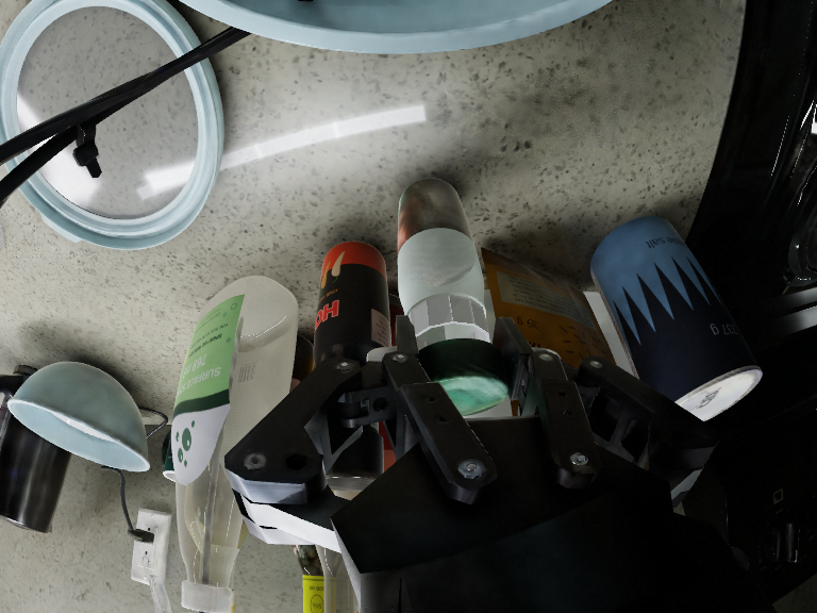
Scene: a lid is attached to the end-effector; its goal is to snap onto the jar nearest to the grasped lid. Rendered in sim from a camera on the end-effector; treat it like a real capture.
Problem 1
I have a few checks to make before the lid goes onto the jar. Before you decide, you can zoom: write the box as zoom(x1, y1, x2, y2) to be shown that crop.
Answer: zoom(350, 270, 510, 430)
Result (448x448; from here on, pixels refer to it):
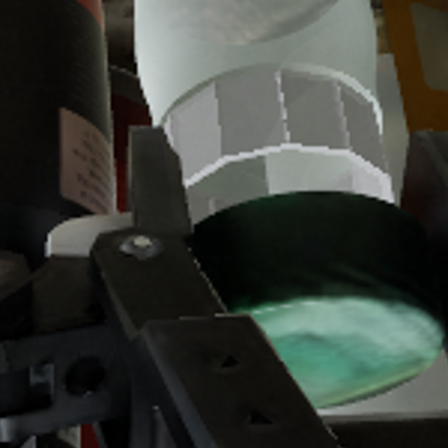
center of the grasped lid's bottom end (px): [298, 262]
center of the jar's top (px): [279, 215]
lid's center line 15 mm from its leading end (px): [308, 349]
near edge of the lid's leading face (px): [288, 188]
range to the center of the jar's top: 16.3 cm
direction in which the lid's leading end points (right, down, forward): [-0.03, -0.78, 0.62]
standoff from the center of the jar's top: 5 mm
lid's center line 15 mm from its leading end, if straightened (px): [310, 348]
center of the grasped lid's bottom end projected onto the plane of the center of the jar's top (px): [294, 236]

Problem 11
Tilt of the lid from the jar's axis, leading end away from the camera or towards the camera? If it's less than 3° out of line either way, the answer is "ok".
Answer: ok

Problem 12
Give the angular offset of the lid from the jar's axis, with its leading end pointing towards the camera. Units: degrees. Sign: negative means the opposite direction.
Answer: 1.1

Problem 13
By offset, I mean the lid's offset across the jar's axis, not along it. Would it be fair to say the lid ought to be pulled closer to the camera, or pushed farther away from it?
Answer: pulled

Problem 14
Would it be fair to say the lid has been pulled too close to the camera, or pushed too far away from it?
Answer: pushed
